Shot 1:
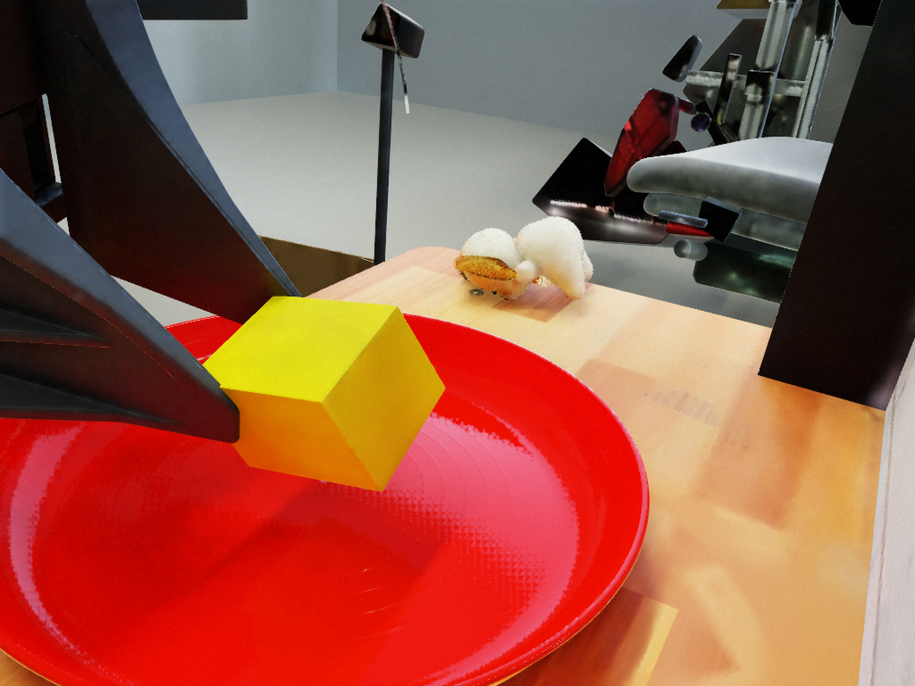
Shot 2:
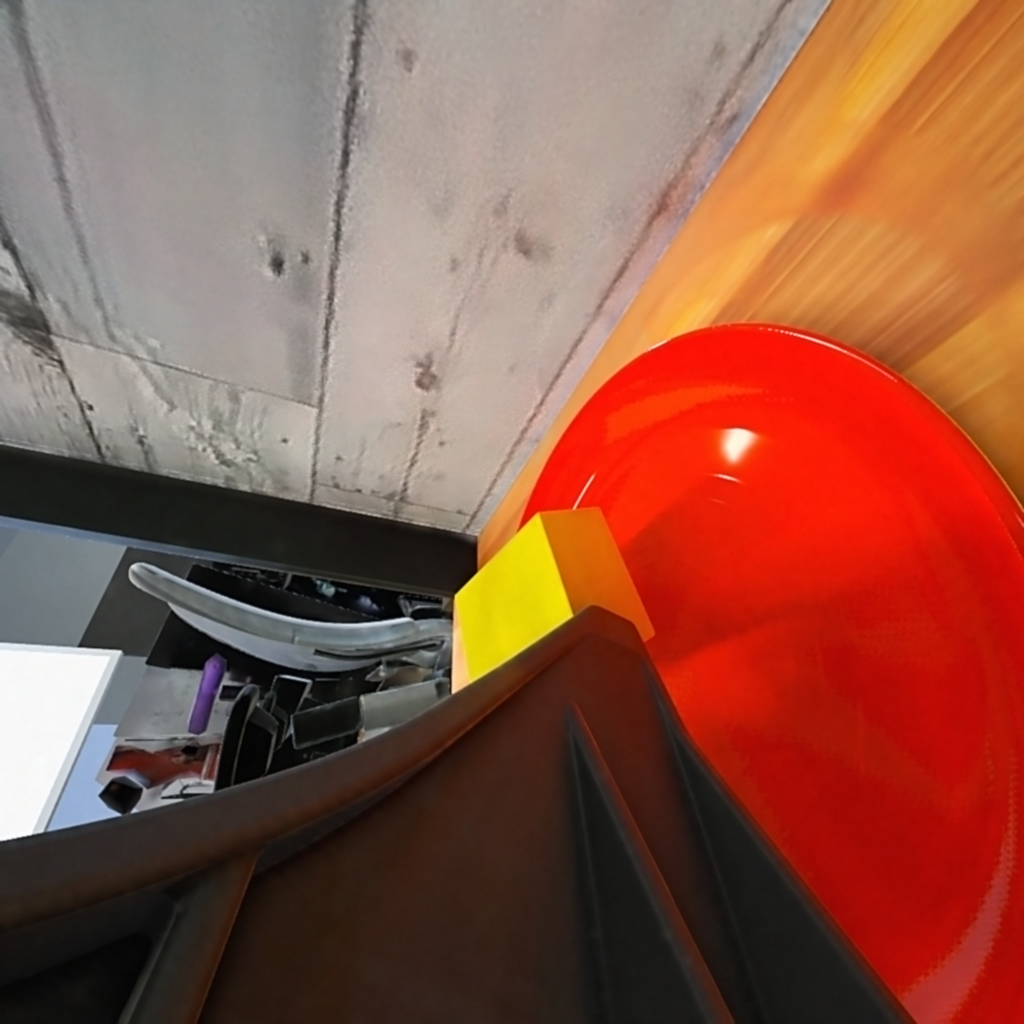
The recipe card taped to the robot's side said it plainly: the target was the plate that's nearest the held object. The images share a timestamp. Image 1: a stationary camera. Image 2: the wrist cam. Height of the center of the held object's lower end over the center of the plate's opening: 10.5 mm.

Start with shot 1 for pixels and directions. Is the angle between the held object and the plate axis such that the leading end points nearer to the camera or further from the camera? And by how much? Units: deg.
7° further
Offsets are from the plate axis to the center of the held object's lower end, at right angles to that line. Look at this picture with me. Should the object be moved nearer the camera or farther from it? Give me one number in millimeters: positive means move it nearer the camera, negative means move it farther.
-12.0 mm
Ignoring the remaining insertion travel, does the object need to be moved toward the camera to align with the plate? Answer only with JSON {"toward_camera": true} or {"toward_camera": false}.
{"toward_camera": false}
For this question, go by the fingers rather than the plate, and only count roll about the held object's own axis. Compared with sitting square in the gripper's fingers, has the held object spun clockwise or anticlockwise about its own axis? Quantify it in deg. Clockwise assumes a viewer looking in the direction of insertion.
6° clockwise
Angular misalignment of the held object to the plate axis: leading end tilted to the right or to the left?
Right
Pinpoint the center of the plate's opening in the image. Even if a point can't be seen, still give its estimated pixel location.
(321, 435)
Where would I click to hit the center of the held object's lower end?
(350, 426)
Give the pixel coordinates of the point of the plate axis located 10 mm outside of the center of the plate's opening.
(321, 404)
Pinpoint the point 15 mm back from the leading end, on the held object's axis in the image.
(336, 381)
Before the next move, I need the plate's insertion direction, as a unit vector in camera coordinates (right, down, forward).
[-0.07, 0.90, 0.43]
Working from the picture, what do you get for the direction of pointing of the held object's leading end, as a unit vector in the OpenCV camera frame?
[0.15, 0.82, 0.56]
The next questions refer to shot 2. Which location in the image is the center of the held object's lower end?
(575, 603)
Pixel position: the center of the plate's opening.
(605, 658)
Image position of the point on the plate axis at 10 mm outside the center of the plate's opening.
(574, 656)
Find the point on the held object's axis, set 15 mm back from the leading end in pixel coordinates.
(534, 597)
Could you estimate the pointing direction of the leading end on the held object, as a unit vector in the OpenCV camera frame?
[0.79, 0.21, 0.57]
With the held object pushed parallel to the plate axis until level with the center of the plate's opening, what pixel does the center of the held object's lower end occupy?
(607, 607)
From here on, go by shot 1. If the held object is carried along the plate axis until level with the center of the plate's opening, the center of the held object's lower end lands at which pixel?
(349, 459)
